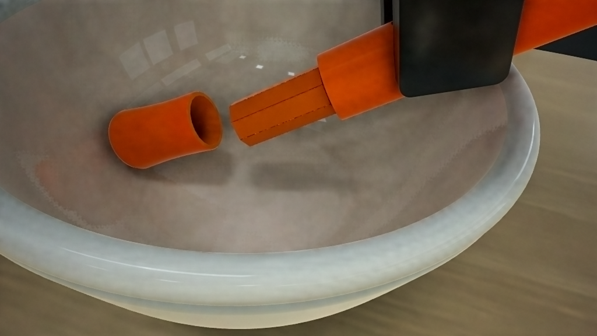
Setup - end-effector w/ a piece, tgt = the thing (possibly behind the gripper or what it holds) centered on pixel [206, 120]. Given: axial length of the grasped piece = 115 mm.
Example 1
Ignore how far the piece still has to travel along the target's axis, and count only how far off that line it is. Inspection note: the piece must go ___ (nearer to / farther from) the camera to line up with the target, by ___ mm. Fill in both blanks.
Farther from, 1 mm

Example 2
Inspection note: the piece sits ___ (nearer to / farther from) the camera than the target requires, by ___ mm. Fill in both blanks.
Nearer to, 1 mm

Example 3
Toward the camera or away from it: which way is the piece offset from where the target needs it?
Toward

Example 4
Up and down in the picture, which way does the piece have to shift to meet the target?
Up

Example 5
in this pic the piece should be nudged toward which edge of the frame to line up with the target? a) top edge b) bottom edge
a

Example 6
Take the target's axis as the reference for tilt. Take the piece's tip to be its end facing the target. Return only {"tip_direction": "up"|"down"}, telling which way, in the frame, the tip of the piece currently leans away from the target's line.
{"tip_direction": "down"}

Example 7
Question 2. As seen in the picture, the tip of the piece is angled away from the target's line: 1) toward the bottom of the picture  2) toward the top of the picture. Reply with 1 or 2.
1

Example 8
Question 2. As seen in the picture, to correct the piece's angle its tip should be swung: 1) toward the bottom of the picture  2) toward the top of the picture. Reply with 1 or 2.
2
